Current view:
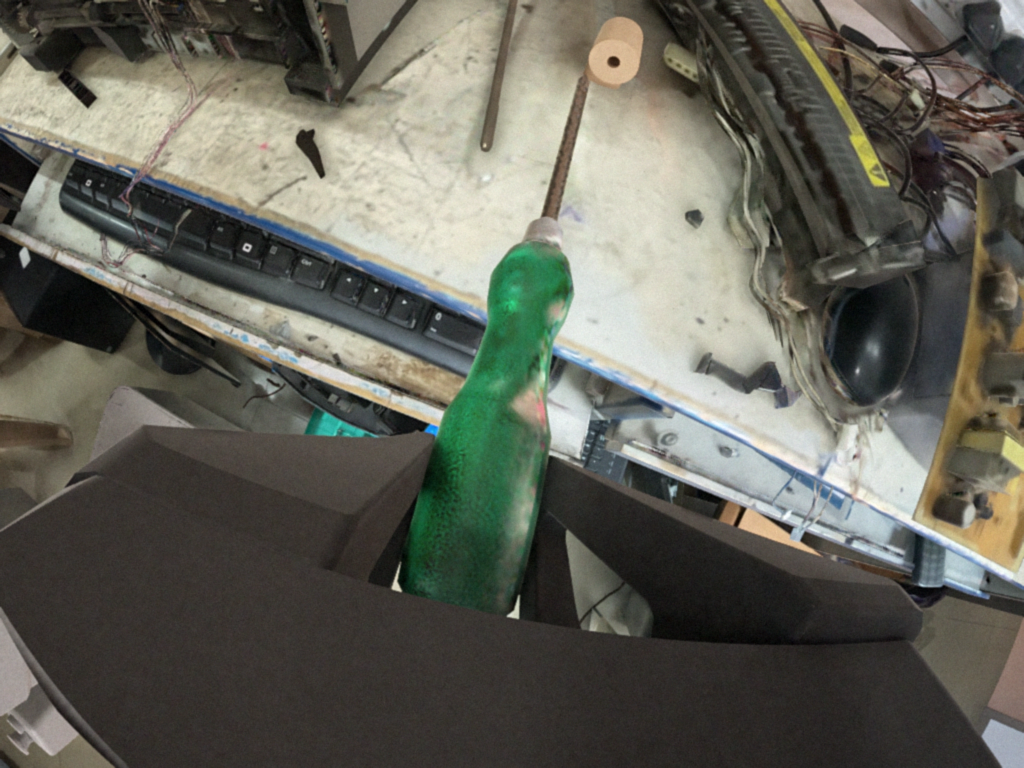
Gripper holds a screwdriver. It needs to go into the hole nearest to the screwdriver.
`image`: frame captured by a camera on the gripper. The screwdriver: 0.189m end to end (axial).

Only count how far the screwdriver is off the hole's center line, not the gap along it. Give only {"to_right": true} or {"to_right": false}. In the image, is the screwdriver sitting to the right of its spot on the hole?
{"to_right": false}
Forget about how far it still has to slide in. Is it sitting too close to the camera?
No
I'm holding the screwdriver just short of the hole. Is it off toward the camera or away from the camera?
It's off away from the camera.
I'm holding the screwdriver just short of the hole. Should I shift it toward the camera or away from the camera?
I should shift it toward the camera.
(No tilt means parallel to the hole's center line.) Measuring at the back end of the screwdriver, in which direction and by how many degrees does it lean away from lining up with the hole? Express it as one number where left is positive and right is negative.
-4°
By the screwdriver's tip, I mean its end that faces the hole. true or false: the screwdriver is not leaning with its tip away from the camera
true
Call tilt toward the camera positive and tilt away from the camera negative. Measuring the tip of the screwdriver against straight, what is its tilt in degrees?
+5°
